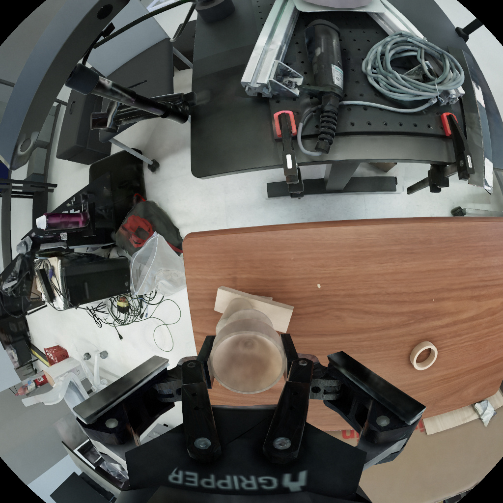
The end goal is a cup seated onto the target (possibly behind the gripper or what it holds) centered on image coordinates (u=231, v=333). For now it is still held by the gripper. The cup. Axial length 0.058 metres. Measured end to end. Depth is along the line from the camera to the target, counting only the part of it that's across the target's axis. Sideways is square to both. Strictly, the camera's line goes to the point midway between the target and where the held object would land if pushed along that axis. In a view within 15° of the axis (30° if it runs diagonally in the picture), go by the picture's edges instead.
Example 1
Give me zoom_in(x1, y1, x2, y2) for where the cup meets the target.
zoom_in(160, 230, 320, 390)
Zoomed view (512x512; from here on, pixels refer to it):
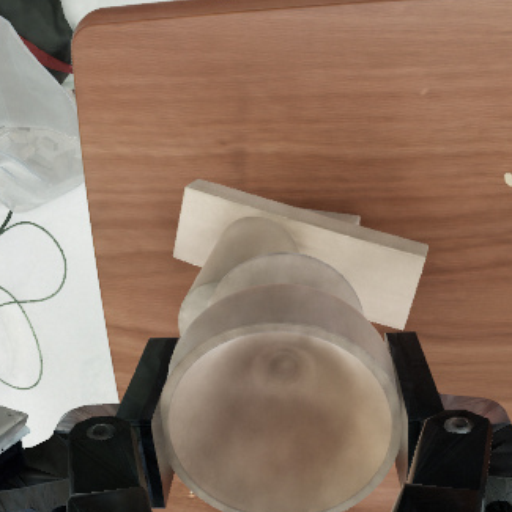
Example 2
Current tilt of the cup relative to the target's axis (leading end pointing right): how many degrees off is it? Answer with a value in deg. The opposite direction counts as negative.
-9.9
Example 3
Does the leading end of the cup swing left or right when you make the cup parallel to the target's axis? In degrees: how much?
right, 9.9°
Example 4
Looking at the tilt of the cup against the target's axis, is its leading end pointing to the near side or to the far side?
far side
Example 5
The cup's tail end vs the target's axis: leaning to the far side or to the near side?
near side
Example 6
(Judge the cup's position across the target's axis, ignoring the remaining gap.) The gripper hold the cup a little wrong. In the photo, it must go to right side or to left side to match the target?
Left side
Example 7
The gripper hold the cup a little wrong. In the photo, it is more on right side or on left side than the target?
Right side
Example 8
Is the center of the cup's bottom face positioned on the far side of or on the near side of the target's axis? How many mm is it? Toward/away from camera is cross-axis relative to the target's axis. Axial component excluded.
near side, 16.1 mm
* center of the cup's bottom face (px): (285, 324)
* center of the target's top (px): (228, 332)
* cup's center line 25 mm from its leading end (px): (282, 362)
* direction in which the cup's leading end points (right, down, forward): [0.01, -0.02, 1.00]
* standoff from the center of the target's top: 5.6 mm
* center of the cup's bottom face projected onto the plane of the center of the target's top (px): (290, 315)
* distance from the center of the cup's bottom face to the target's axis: 19.4 mm
